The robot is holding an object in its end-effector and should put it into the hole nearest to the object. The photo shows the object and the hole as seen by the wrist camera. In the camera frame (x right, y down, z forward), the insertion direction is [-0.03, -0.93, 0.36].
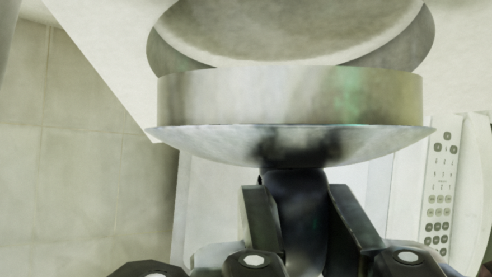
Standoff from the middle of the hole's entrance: 13.3 mm
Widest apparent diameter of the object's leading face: 265 px
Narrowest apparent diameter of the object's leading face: 28 px
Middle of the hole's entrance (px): [288, 54]
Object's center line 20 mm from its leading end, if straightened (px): [292, 153]
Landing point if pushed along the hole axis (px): [284, 37]
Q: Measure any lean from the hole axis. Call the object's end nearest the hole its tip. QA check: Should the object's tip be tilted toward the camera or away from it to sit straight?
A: The tip should be tilted 22° away from the camera.
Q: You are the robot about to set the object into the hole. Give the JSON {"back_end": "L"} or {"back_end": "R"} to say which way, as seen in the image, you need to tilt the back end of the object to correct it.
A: {"back_end": "R"}
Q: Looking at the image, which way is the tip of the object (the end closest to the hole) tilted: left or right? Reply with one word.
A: right
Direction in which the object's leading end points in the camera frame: [0.00, -1.00, -0.01]
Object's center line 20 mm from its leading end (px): [287, 158]
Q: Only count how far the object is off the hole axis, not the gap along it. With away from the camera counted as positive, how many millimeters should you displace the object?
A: 9.4 mm
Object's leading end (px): [287, 81]
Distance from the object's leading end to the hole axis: 9.4 mm
